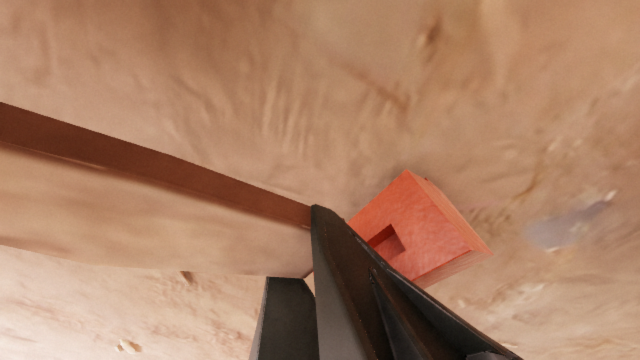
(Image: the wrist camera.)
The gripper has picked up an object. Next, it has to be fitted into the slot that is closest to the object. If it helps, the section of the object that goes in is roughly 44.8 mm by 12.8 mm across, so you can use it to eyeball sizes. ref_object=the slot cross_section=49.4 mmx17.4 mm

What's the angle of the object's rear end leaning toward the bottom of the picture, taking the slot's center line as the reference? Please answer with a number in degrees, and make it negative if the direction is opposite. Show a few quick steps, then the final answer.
Leading end at [324, 250]
50 mm back along its center line: [231, 232]
If it were straight, that would be at [231, 238]
The difference has a component of 6.6 px toward the top of the picture
At about 2.45 px/mm, that's 6.6 / 2.45 = 2.7 mm
Its rear end leans asin(2.7 / 50) = 3° that way, so its leading end points toward the bottom of the picture
=> -3
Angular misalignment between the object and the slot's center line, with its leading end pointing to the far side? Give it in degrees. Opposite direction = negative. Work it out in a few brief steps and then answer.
Leading end at [324, 250]
50 mm back along its center line: [231, 232]
If it were straight, that would be at [231, 238]
The difference has a component of 1.4 px to the far side
At about 0.5 px/mm, that's 1.4 / 0.5 = 2.8 mm
Its rear end leans asin(2.8 / 50) = 3° that way, so its leading end points to the near side
=> -3
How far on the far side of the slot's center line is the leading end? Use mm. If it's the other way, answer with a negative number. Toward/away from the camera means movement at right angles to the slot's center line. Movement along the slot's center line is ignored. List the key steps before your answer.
Leading end at [324, 250], slot at [368, 256]
Gap along the axis ≈ 33.3 mm
Pushed straight in, it lands at [364, 255]
Its miss has a component of 4.3 px to the far side
Scale that way ≈ 1.21 px/mm
Offset = 4.3 / 1.21 = 3.6 mm
=> 3.6
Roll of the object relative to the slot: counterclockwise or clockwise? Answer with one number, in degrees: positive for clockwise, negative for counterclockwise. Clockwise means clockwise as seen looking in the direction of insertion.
-1
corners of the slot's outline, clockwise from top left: [341, 261], [390, 223], [405, 250], [348, 286]
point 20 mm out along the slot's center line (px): [345, 253]
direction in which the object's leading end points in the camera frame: [0.83, 0.33, 0.45]
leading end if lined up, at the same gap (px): [327, 251]
